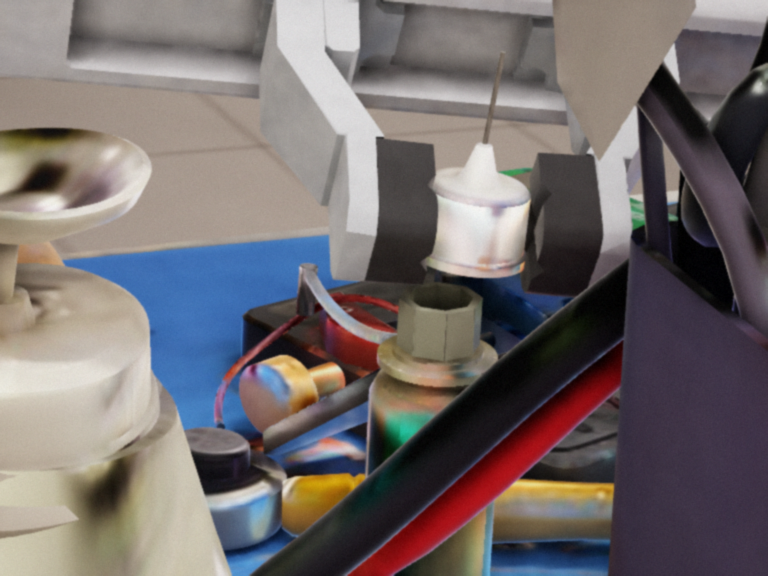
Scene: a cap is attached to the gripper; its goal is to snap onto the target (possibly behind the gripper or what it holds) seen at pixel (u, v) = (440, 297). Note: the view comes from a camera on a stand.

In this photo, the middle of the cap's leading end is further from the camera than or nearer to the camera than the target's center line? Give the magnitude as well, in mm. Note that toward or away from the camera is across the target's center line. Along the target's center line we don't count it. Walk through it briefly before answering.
Lower end at (467, 255), target at (440, 297)
Gap along the axis ≈ 6.4 mm
Pushed straight on, it lands at (464, 291)
Its miss has a component of 8.0 px further from the camera
Scale that way ≈ 2.31 px/mm
Offset = 8.0 / 2.31 = 3.5 mm
Answer: further, 3.5 mm
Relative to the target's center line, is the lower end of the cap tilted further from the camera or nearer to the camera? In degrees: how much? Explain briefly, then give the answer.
Lower end at (467, 255)
30 mm back along its center line: (494, 81)
If it were straight, that would be at (477, 81)
The difference has a component of 1.4 px further from the camera
At about 1.91 px/mm, that's 1.4 / 1.91 = 0.7 mm
Its top leans asin(0.7 / 30) = 1° that way, so its lower end points nearer to the camera
Answer: nearer, 1°
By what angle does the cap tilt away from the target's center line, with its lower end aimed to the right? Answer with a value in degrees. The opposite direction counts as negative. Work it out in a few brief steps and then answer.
Lower end at (467, 255)
30 mm back along its center line: (494, 81)
If it were straight, that would be at (477, 81)
The difference has a component of 16.7 px to the right
At about 6.25 px/mm, that's 16.7 / 6.25 = 2.7 mm
Its top leans asin(2.7 / 30) = 5° that way, so its lower end points to the left
Answer: -5
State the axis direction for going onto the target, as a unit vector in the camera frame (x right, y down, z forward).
[-0.05, 0.92, 0.38]
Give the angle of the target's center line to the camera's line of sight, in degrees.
68°
